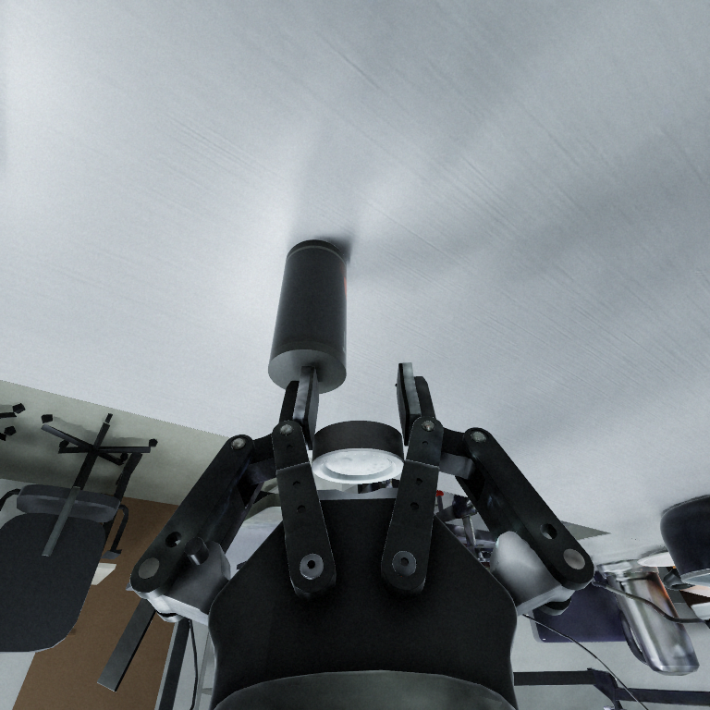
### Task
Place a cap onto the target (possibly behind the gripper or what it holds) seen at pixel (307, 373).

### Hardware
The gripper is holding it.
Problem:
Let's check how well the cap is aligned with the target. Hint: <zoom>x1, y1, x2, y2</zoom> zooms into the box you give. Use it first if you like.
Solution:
<zoom>220, 260, 520, 560</zoom>
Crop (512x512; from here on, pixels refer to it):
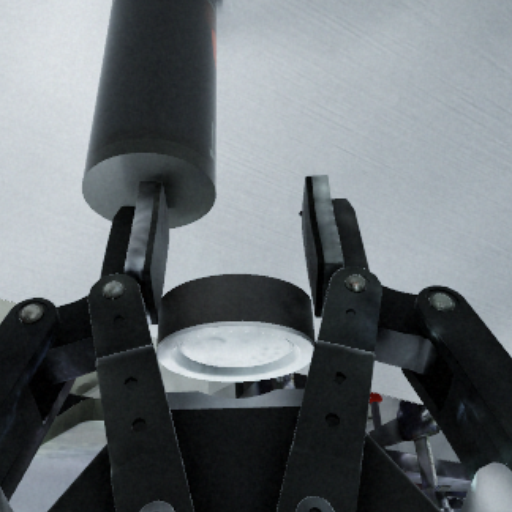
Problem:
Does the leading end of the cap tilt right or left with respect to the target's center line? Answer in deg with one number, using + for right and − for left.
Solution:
0
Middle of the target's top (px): [149, 194]
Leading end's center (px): [235, 308]
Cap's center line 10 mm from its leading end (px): [236, 345]
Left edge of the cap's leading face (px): [159, 307]
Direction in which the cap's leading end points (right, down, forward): [-0.01, -0.80, 0.60]
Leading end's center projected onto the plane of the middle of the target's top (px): [233, 194]
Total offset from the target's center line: 25.3 mm
